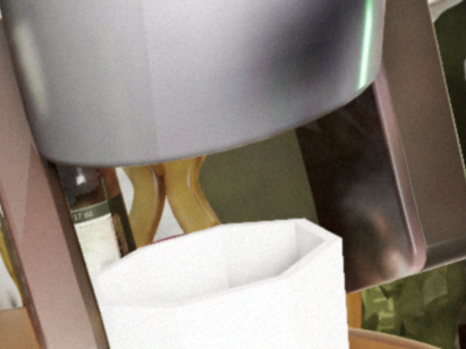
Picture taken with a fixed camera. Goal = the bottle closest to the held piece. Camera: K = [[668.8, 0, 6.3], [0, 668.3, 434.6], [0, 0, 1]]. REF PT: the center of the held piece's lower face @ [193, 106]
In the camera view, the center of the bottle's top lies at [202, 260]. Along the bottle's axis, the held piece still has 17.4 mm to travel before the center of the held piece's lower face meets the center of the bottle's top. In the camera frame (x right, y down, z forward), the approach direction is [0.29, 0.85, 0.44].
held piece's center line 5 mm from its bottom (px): [188, 54]
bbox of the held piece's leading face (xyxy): [32, 52, 379, 171]
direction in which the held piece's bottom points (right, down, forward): [0.25, 0.77, 0.58]
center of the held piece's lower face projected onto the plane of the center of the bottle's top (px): [217, 264]

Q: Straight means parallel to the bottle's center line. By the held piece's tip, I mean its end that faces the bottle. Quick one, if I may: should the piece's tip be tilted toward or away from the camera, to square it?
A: Toward

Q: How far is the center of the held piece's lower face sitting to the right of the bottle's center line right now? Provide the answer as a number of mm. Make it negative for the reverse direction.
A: 1.6

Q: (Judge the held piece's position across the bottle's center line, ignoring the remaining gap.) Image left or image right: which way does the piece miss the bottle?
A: Image right

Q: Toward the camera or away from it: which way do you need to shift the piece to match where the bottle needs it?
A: Away

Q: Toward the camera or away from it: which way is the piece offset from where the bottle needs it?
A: Toward

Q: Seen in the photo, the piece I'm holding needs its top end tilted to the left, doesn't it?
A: Yes
